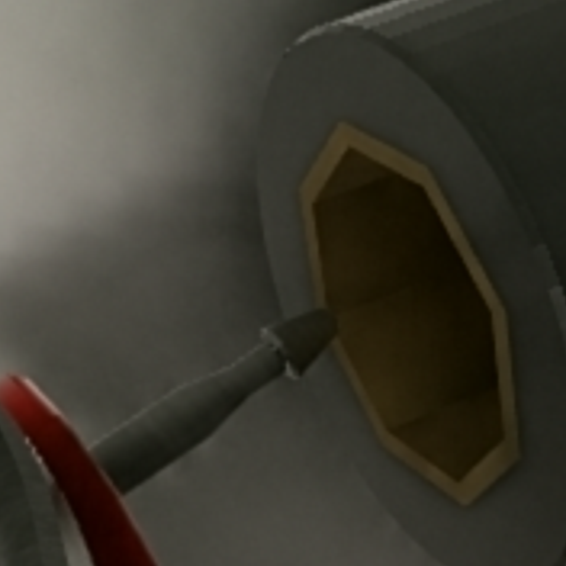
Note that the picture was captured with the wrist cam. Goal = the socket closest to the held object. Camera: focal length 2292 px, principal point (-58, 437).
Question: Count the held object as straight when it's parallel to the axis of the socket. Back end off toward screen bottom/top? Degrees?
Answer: Toward screen bottom, 13°
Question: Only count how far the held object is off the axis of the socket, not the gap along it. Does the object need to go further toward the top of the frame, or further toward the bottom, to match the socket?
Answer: Further toward the bottom
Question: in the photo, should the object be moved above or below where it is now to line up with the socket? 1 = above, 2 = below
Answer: 2
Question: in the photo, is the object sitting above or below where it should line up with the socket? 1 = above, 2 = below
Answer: 1
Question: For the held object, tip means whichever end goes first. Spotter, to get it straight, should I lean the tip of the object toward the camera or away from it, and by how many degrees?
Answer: Away from the camera, 10°
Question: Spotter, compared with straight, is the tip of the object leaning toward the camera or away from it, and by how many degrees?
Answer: Toward the camera, 10°
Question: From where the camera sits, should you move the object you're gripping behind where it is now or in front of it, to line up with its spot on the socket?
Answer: In front
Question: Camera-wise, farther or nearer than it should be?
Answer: Farther
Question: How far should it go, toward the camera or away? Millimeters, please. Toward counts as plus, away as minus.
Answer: +9 mm
